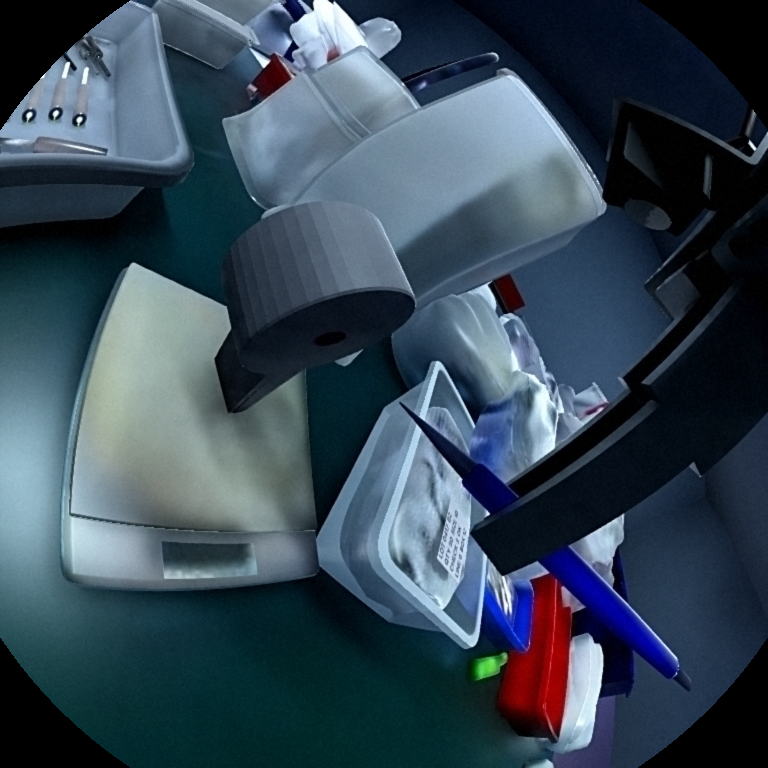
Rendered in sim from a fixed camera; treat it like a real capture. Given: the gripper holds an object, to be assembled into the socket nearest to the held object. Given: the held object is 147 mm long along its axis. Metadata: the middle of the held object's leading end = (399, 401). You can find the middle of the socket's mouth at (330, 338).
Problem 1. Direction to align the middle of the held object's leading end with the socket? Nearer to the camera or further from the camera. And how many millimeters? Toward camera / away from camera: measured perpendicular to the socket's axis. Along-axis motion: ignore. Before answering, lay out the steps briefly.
Leading end at (399, 401), socket at (330, 338)
Gap along the axis ≈ 20.9 mm
Pushed straight in, it lands at (371, 329)
Its miss has a component of 5.0 px further from the camera
Scale that way ≈ 1.16 px/mm
Offset = 5.0 / 1.16 = 4.3 mm
Final answer: Nearer, 4.3 mm

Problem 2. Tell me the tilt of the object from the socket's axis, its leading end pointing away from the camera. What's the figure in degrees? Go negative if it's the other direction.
15

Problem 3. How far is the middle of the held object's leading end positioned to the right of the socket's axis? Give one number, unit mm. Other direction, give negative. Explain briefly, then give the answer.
Leading end at (399, 401), socket at (330, 338)
Gap along the axis ≈ 20.9 mm
Pushed straight in, it lands at (371, 329)
Its miss has a component of 41.5 px to the right
Scale that way ≈ 3.83 px/mm
Offset = 41.5 / 3.83 = 10.8 mm
Final answer: 10.8

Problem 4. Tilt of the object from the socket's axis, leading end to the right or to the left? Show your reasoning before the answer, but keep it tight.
Leading end at (399, 401)
50 mm back along its center line: (538, 538)
If it were straight, that would be at (462, 568)
The difference has a component of 73.1 px to the right
At about 3.81 px/mm, that's 73.1 / 3.81 = 19.2 mm
Its rear end leans asin(19.2 / 50) = 23° that way, so its leading end points to the left
Final answer: Left
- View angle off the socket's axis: 72 degrees
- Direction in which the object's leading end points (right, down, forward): [-0.67, -0.66, 0.34]
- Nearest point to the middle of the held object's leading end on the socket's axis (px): (358, 416)
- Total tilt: 27 degrees
